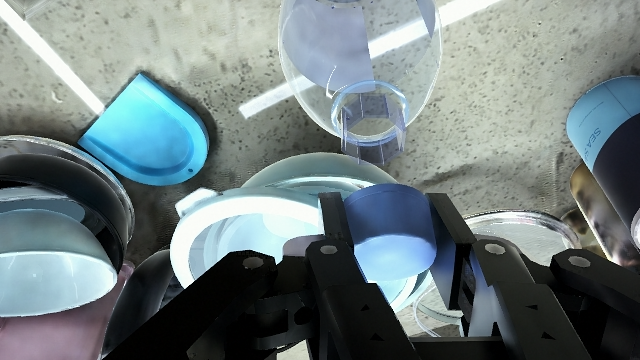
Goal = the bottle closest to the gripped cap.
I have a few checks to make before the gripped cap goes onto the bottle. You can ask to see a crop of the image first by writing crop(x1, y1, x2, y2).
crop(280, 40, 500, 260)
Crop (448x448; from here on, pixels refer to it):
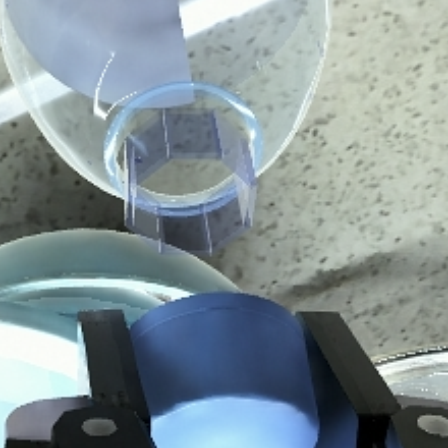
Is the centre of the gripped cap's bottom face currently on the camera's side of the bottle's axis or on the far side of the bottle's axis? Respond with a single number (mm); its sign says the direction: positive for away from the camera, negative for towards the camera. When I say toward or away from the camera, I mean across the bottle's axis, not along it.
7
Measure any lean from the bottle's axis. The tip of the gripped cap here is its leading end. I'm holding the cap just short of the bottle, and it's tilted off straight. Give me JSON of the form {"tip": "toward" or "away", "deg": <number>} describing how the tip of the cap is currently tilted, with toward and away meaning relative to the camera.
{"tip": "toward", "deg": 10}
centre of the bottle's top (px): (190, 206)
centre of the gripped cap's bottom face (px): (210, 349)
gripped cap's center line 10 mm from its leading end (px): (217, 400)
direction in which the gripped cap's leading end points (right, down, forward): [-0.02, -0.77, 0.63]
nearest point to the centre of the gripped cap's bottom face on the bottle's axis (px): (207, 319)
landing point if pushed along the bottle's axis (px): (194, 234)
